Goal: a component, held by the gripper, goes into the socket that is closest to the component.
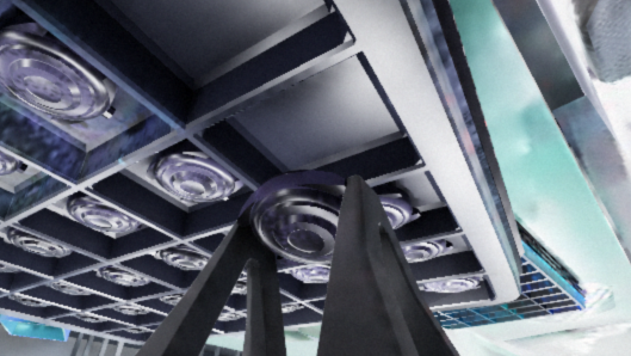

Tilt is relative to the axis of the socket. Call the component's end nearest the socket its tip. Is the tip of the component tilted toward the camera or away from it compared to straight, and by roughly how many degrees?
Away from the camera, 10.1°
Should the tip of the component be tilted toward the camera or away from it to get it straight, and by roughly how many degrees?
Toward the camera, 10.1°
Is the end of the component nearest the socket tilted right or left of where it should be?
right
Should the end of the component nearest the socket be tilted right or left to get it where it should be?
left
